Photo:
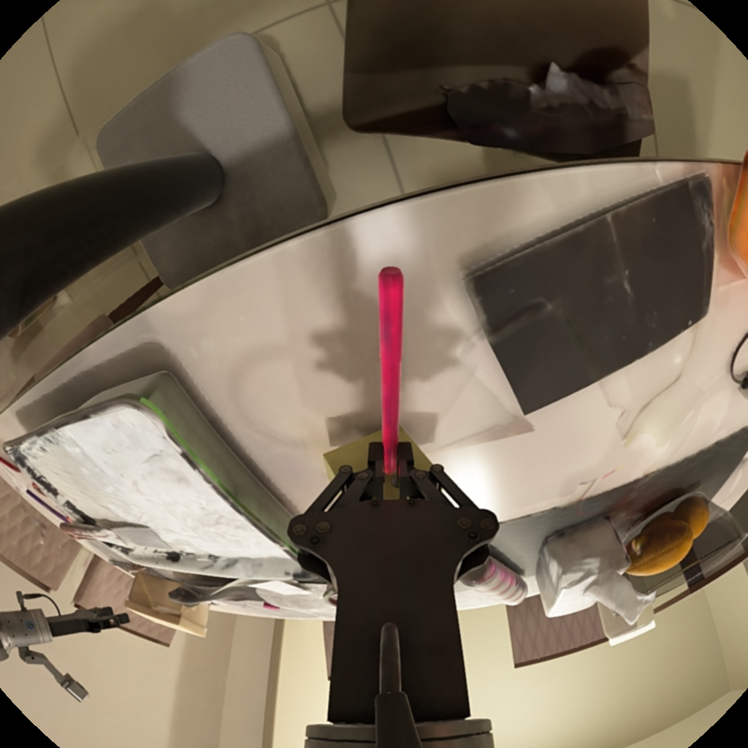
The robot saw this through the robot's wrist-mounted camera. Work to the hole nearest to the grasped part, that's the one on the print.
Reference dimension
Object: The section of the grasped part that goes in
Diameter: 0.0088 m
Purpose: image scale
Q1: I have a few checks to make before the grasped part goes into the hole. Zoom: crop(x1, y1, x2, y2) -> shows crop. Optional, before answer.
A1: crop(340, 410, 440, 510)
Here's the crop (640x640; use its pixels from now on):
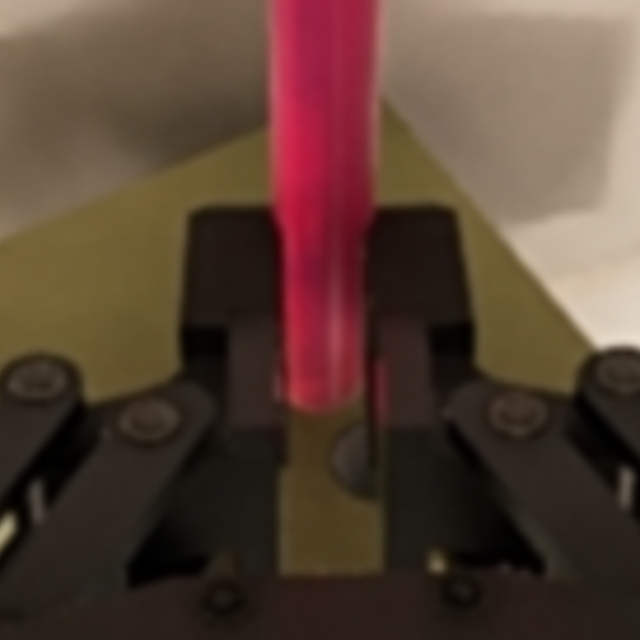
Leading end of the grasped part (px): (321, 384)
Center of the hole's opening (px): (382, 458)
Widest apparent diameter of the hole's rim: 99 px
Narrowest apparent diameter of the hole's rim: 80 px
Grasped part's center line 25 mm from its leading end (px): (323, 238)
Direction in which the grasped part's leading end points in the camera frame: [0.03, 0.74, 0.67]
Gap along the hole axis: 0.83 cm
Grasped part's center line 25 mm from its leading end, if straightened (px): (323, 224)
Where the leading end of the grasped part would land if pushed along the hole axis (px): (320, 431)
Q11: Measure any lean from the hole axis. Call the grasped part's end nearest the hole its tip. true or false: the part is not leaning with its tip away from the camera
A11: false
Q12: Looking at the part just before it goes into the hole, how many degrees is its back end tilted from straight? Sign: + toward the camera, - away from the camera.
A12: +4°
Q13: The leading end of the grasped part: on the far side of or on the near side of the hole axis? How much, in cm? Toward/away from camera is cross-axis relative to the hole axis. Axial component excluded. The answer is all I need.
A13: Far side, 0.32 cm
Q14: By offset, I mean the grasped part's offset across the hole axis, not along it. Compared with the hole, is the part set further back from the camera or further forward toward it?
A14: Further back
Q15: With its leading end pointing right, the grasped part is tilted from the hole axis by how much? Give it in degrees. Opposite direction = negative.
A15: 0
